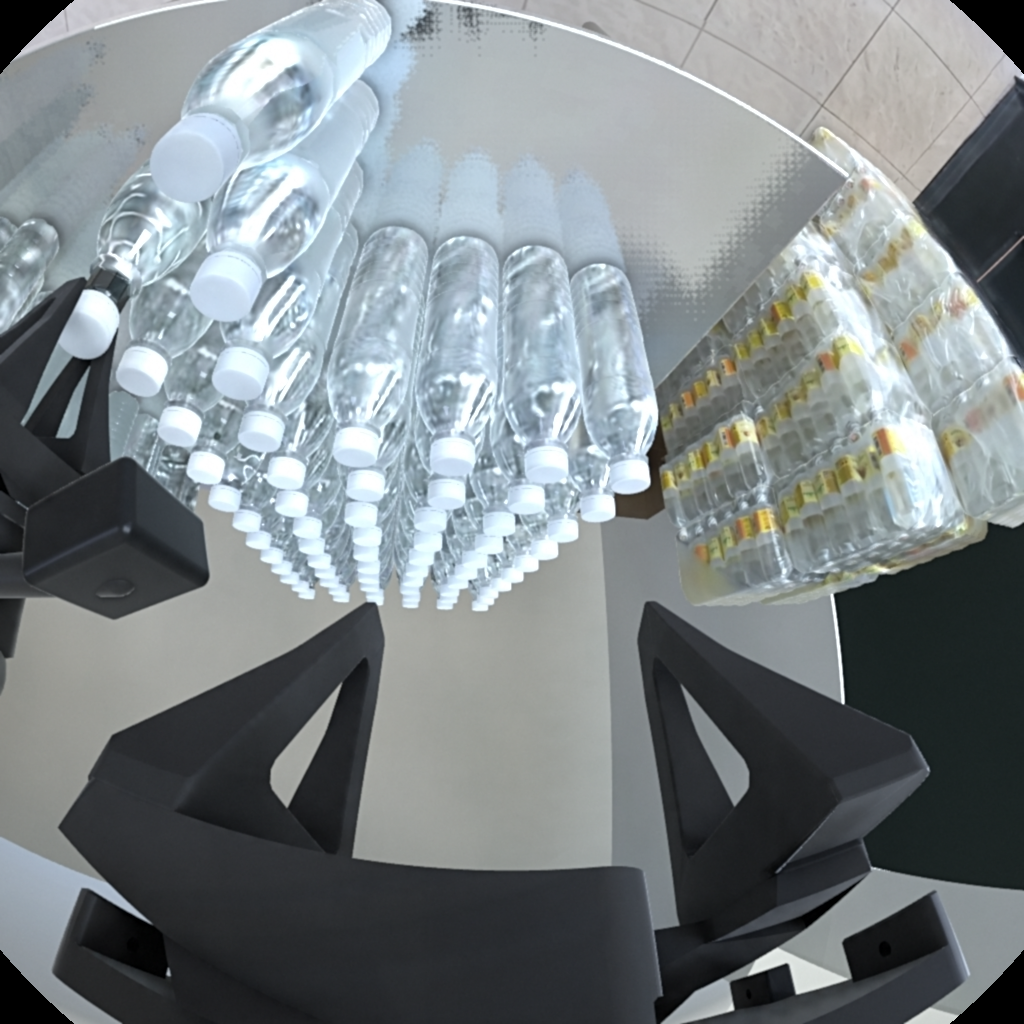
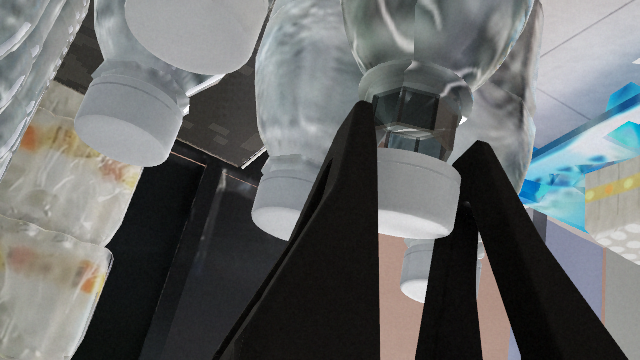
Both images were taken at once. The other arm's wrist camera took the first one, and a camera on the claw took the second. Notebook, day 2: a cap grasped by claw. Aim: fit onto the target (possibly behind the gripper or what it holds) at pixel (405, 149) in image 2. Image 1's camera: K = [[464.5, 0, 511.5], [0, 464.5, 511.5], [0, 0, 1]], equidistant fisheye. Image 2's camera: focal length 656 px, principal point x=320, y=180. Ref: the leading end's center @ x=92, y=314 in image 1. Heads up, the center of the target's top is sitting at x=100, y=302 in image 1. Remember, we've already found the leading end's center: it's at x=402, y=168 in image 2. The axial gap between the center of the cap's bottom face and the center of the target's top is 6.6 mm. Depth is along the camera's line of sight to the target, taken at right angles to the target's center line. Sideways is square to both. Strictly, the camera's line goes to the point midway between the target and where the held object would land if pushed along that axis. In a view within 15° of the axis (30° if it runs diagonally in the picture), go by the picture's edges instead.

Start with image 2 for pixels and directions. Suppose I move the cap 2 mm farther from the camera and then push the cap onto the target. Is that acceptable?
Not yet. Tilt the cap's rear end 12° closer to the camera, pivoting on its leading end. Then make that move, and slide it straight on.
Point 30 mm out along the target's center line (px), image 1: x=70, y=356
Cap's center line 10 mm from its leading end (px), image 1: x=84, y=329
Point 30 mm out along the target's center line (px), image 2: x=385, y=258
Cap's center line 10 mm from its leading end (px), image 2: x=395, y=207
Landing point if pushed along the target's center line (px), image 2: x=406, y=145
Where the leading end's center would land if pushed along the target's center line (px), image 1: x=98, y=303
